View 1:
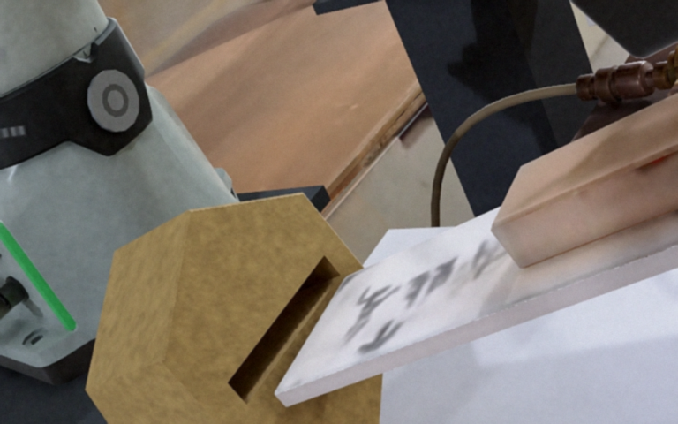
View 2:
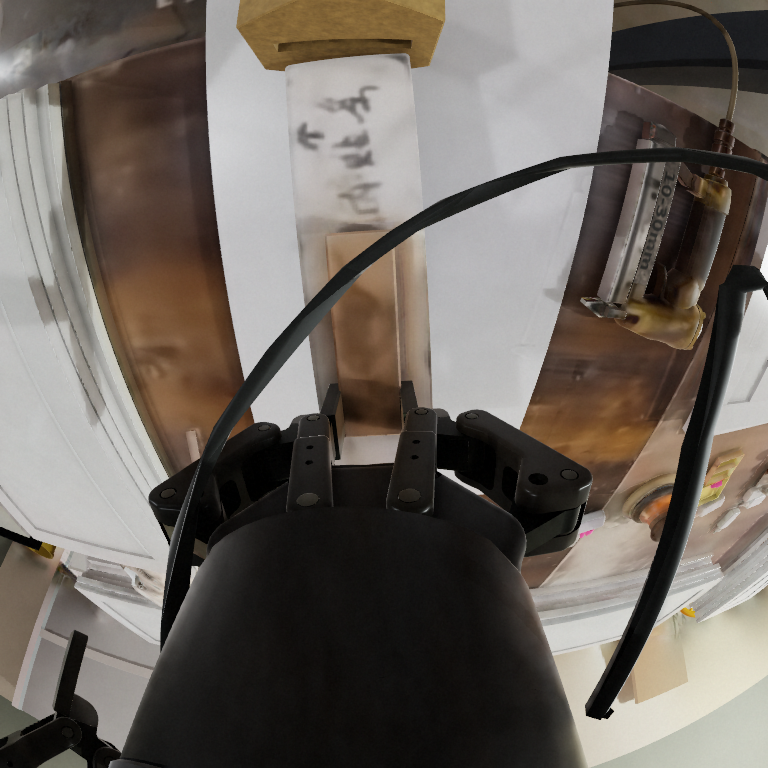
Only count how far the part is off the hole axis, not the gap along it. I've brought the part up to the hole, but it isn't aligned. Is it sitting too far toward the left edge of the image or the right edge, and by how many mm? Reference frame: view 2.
The right edge, 2.3 mm
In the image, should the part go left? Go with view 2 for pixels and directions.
Yes
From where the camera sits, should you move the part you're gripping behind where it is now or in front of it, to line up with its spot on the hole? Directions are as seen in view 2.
In front
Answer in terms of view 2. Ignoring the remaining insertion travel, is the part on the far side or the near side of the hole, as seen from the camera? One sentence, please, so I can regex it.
It is on the far side.
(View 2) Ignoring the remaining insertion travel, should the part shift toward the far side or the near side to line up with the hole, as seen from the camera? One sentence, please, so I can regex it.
It should shift toward the near side.
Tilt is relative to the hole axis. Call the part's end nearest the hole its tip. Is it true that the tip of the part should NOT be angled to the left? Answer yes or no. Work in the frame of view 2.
yes
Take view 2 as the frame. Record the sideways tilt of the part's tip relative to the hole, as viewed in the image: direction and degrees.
Left, 5°
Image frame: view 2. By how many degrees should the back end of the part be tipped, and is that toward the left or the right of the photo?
5°, toward the left.
